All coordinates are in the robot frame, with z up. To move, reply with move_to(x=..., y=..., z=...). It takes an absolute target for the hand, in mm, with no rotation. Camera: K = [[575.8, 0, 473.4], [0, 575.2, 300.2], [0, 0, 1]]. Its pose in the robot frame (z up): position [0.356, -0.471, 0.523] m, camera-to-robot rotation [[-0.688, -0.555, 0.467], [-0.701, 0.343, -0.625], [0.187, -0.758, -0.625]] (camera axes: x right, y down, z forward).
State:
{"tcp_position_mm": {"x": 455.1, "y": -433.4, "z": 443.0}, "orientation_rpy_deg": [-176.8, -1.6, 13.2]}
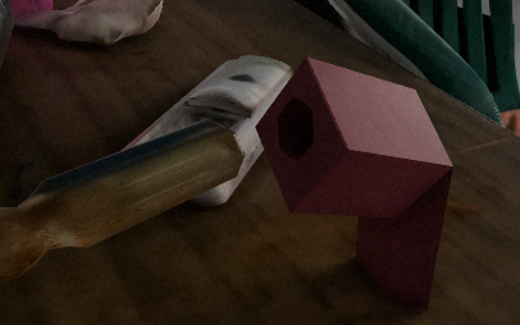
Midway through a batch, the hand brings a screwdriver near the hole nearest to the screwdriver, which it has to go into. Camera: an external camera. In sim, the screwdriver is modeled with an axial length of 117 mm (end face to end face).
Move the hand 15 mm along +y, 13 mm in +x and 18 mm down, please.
move_to(x=468.1, y=-418.4, z=425.0)
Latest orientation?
[-176.8, -1.6, 13.2]
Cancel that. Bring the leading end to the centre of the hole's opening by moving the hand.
move_to(x=458.5, y=-451.8, z=442.1)
